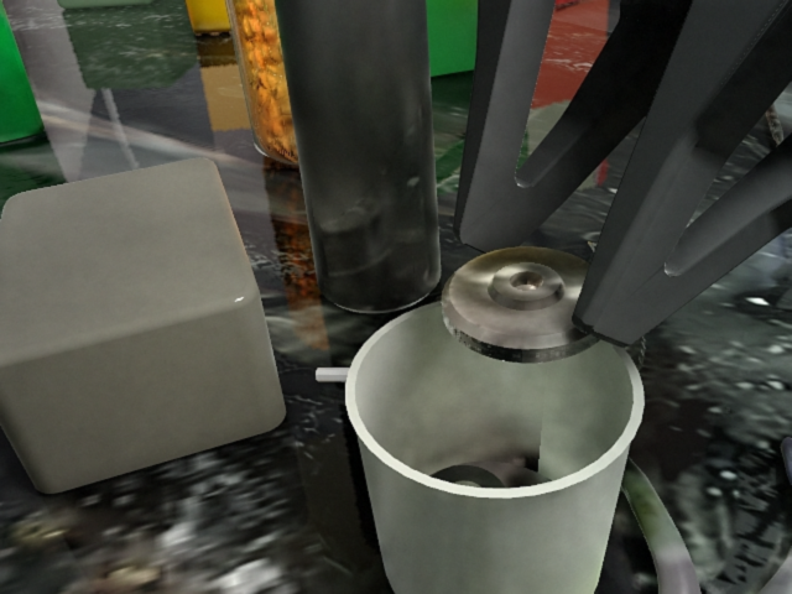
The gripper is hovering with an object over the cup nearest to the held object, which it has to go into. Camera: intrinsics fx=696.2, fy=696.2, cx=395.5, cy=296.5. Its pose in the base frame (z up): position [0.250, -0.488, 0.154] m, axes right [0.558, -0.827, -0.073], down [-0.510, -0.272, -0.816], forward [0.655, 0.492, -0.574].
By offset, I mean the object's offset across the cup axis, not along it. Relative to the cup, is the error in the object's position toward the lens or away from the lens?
Toward the lens
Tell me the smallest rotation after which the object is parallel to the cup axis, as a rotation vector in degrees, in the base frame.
[1, 1, 0]
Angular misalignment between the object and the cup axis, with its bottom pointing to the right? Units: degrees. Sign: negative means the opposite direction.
2
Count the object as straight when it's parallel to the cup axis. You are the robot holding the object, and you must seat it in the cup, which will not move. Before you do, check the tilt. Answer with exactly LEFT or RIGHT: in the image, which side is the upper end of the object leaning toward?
LEFT
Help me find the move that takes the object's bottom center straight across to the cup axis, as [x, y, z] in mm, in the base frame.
[-1.1, 6.7, 0.0]
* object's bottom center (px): (526, 311)
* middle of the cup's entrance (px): (490, 379)
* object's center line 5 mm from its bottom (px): (526, 289)
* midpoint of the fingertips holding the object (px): (532, 289)
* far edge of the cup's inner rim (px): (494, 299)
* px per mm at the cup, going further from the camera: 3.3
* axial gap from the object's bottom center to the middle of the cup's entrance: 18.9 mm
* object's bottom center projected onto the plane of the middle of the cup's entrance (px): (522, 387)
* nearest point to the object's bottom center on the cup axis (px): (491, 304)
